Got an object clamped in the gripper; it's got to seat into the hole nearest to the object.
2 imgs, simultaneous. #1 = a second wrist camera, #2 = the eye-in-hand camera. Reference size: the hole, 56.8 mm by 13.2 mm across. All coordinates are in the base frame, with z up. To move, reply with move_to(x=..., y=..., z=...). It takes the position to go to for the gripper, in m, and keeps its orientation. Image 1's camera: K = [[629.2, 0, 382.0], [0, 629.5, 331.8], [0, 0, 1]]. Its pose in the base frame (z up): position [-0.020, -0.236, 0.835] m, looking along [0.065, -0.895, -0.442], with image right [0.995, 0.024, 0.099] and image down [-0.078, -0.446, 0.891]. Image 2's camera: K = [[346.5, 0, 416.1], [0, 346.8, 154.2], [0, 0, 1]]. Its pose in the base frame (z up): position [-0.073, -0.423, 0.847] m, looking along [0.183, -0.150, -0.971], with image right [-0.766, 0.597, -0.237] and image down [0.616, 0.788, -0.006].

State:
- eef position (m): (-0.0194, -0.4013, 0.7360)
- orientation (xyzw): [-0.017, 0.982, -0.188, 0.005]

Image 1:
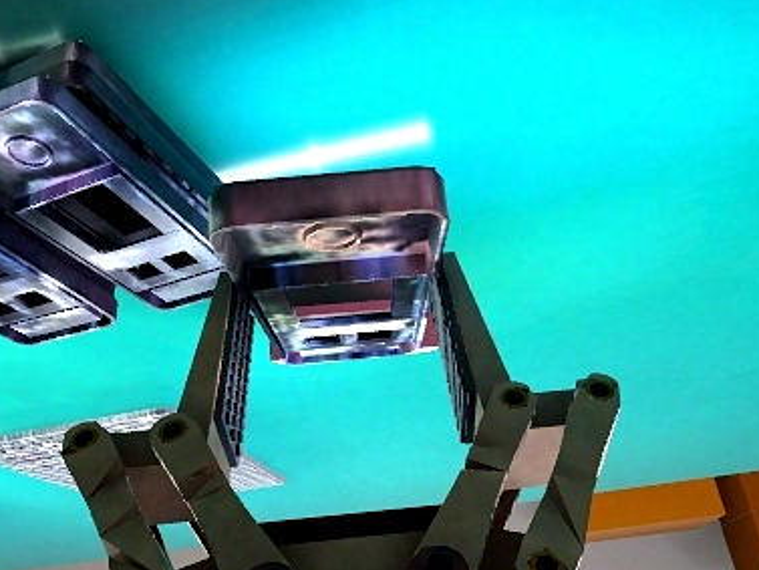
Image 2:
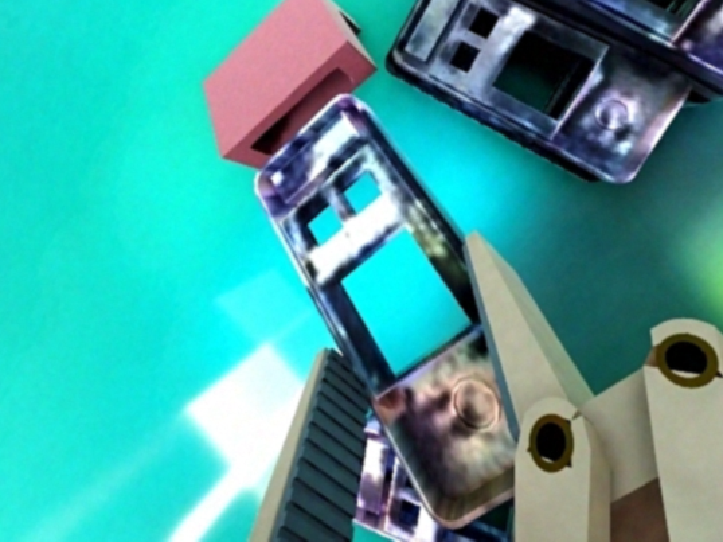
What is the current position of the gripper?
(-0.0194, -0.4013, 0.7360)
